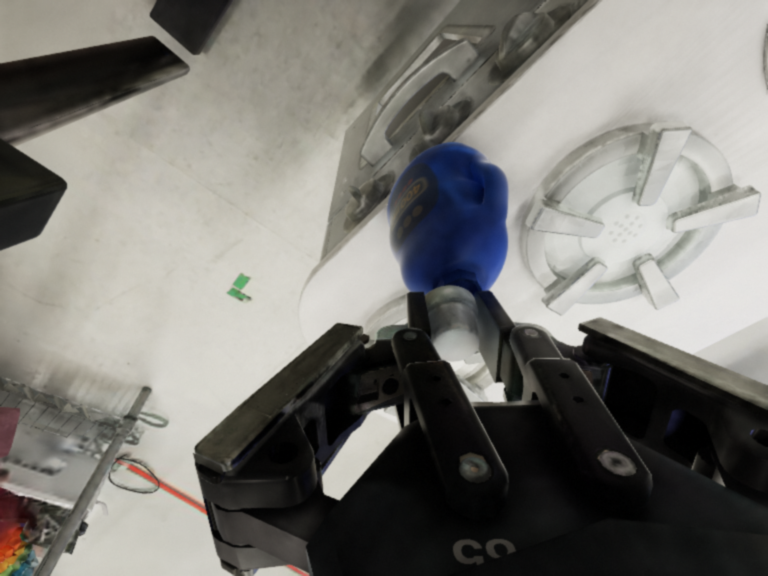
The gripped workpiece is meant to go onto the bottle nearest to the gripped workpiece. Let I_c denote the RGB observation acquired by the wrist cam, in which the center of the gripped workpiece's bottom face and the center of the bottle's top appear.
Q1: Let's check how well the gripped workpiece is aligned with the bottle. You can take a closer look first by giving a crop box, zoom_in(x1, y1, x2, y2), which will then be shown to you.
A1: zoom_in(380, 220, 520, 360)
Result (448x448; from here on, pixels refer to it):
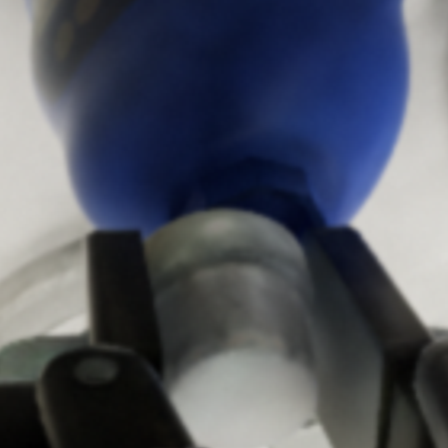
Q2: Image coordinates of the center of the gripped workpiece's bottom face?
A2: (214, 278)
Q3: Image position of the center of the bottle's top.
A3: (259, 244)
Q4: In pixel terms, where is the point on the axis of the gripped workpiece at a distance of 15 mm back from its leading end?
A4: (231, 354)
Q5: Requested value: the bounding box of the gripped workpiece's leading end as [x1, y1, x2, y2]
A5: [123, 206, 306, 345]
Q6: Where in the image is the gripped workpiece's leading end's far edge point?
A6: (231, 343)
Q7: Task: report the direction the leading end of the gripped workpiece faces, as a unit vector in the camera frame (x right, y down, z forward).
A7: [-0.02, -0.60, 0.80]
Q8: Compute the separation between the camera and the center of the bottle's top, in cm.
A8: 17.7 cm
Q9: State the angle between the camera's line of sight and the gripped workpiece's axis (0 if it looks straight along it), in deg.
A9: 41
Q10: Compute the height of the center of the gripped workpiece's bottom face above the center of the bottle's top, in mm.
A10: 2
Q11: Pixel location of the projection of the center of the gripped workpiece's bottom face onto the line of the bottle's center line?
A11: (262, 255)
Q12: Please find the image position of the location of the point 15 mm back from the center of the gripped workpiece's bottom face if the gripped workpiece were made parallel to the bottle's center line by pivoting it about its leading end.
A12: (231, 355)
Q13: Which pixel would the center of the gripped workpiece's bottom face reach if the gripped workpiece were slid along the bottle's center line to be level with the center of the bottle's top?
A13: (212, 267)
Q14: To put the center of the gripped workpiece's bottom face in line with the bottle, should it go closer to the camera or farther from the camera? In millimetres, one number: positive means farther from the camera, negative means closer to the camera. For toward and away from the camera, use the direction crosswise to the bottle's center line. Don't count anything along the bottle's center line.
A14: -2
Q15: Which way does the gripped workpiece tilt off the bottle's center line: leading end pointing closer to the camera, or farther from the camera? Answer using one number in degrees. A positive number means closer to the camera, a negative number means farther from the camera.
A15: 0
